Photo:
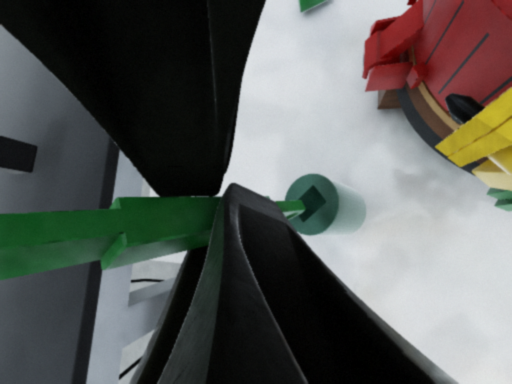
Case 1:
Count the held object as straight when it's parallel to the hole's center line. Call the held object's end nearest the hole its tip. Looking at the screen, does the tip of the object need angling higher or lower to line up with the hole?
Lower
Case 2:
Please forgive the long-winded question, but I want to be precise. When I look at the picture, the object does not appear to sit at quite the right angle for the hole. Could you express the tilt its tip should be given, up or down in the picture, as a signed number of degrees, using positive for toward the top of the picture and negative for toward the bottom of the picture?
-7°
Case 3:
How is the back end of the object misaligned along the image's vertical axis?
Tilted down
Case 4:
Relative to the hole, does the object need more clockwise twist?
No.
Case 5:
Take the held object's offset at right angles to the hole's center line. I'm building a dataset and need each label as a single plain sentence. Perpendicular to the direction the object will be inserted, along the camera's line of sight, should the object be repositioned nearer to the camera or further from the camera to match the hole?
It should be repositioned further from the camera.
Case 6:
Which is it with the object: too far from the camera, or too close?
Too close to the camera, 1.4 mm.
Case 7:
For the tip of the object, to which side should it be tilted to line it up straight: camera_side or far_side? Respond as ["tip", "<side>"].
["tip", "camera_side"]
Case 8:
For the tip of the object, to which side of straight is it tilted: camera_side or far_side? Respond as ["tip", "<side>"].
["tip", "far_side"]
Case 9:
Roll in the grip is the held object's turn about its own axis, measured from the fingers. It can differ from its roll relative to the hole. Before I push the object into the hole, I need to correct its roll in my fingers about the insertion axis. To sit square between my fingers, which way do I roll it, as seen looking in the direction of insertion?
Counterclockwise
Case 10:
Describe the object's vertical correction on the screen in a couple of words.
Move it up
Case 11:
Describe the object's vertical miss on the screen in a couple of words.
Too far down
